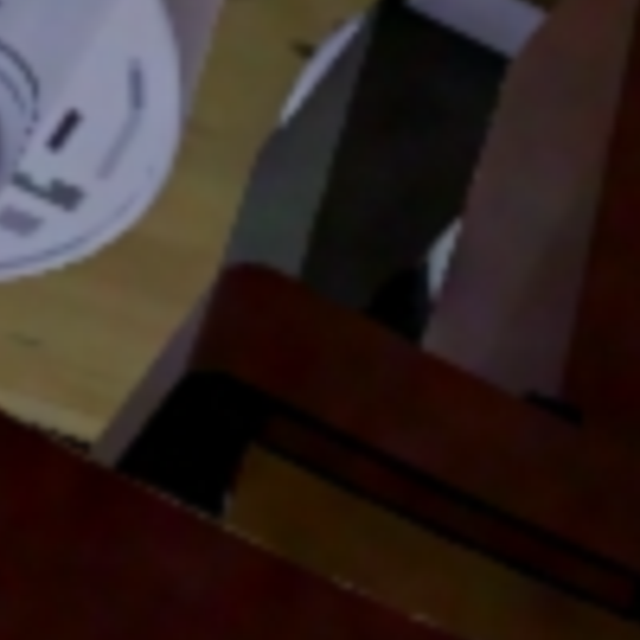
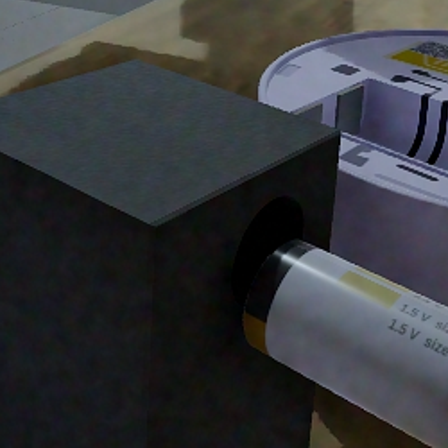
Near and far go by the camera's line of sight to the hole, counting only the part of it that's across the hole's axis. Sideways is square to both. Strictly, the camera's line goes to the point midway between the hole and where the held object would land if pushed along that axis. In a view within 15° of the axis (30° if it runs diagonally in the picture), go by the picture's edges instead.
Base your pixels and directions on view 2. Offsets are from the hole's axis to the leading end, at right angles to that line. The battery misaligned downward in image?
Yes
